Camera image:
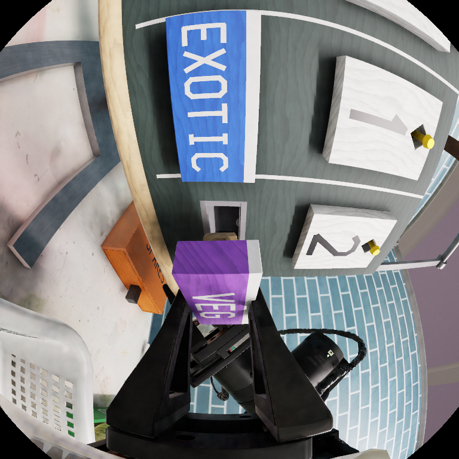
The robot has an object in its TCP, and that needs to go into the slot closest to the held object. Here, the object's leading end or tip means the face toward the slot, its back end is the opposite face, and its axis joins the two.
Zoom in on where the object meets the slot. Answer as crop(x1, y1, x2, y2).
crop(130, 210, 280, 360)
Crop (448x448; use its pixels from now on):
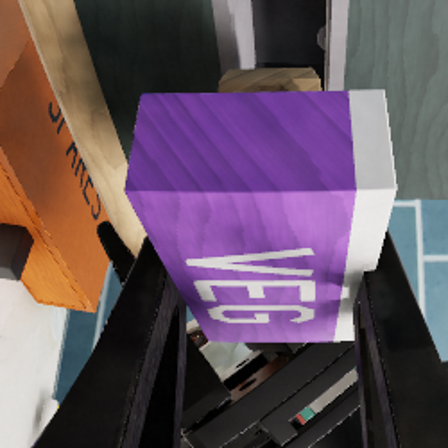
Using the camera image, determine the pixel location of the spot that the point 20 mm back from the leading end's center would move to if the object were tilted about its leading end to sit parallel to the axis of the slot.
(265, 207)
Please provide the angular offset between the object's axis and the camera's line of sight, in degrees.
55
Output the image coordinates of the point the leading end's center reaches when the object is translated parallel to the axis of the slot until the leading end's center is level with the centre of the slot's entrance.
(281, 71)
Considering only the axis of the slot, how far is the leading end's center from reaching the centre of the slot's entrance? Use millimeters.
16.2 mm
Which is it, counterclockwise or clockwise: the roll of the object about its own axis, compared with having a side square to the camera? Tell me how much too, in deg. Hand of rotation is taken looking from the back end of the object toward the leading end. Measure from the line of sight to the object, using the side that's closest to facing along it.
3° counterclockwise
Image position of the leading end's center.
(274, 125)
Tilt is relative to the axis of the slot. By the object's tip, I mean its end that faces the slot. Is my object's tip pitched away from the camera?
No.
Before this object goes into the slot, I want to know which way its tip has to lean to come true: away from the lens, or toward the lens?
Away from the lens
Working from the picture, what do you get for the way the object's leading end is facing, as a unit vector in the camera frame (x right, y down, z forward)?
[-0.01, -0.75, 0.66]
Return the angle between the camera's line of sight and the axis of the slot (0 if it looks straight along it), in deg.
44
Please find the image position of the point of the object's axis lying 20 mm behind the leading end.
(273, 212)
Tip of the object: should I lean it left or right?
Right.
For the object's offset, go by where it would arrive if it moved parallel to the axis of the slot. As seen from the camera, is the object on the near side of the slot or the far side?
far
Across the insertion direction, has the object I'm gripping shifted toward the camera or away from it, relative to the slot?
It has shifted away from the camera.
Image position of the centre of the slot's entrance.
(281, 65)
